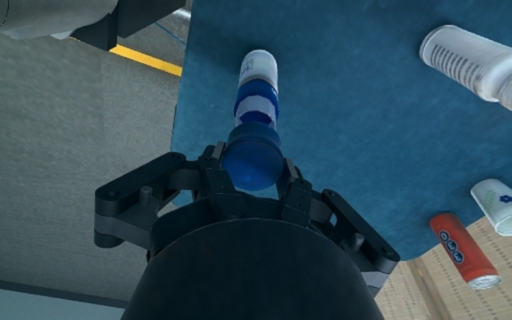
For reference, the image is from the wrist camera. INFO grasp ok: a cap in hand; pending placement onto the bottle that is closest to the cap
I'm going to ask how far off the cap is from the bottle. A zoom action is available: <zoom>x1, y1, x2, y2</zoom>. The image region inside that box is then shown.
<zoom>180, 60, 290, 170</zoom>
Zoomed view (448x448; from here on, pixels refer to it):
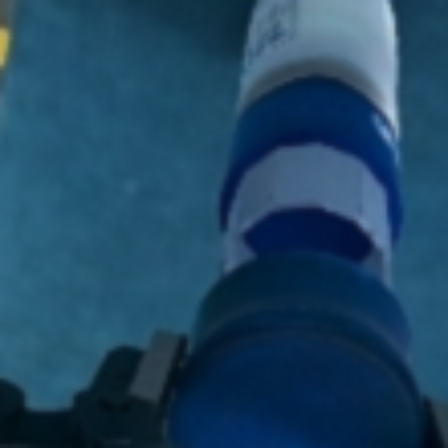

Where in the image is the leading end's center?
[300, 350]

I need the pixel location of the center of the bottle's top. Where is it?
[306, 278]

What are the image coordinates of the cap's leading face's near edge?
[307, 248]

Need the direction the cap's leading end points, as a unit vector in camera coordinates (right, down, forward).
[0.03, -0.54, 0.84]

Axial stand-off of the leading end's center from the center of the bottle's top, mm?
24 mm

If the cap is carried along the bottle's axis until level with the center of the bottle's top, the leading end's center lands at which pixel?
[304, 290]

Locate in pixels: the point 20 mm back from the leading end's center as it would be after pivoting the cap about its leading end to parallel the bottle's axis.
[296, 410]

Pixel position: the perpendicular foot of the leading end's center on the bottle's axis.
[302, 338]

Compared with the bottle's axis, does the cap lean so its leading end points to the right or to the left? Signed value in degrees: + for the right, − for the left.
0

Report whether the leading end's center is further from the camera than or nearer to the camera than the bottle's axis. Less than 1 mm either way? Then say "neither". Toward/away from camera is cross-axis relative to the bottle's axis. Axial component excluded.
further

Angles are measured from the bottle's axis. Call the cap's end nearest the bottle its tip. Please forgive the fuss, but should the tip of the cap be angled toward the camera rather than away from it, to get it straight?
Yes

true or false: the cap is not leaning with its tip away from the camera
false

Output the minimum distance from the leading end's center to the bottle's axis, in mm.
3
